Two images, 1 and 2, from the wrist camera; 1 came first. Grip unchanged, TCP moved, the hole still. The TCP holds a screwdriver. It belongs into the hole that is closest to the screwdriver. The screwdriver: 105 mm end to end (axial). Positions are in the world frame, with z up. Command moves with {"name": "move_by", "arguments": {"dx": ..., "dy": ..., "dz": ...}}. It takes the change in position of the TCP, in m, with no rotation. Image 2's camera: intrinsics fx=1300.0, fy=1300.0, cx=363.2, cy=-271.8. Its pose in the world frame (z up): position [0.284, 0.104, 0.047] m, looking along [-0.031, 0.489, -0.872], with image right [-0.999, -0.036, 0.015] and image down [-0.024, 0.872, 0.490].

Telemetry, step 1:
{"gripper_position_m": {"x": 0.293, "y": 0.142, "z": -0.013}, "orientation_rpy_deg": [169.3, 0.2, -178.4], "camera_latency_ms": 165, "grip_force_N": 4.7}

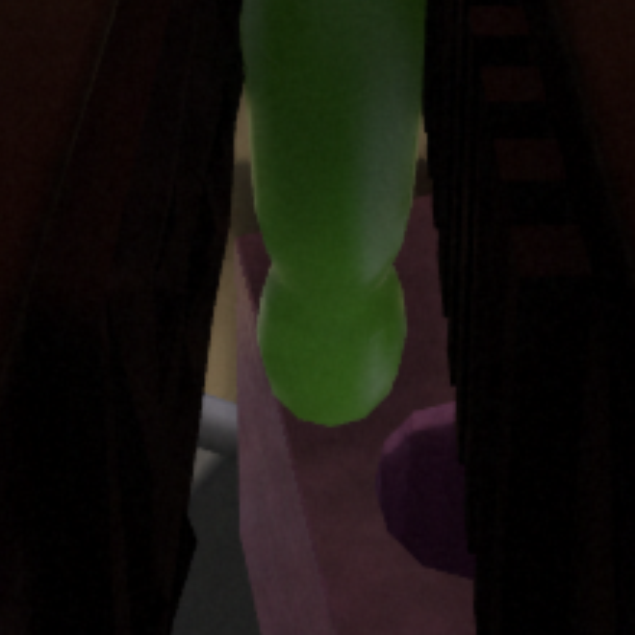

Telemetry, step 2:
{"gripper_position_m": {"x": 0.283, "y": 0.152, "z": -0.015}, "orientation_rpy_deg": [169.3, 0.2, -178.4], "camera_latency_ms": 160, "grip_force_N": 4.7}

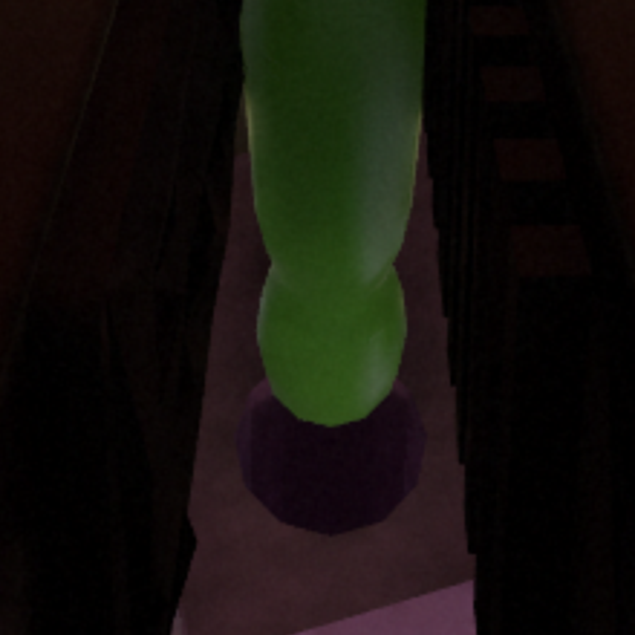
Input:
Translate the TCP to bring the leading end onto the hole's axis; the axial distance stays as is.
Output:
{"name": "move_by", "arguments": {"dx": 0.000, "dy": 0.000, "dz": 0.005}}
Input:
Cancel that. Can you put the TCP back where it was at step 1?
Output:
{"name": "move_by", "arguments": {"dx": 0.010, "dy": -0.010, "dz": 0.002}}
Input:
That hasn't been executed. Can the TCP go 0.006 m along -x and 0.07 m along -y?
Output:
{"name": "move_by", "arguments": {"dx": -0.006, "dy": -0.070, "dz": 0.000}}
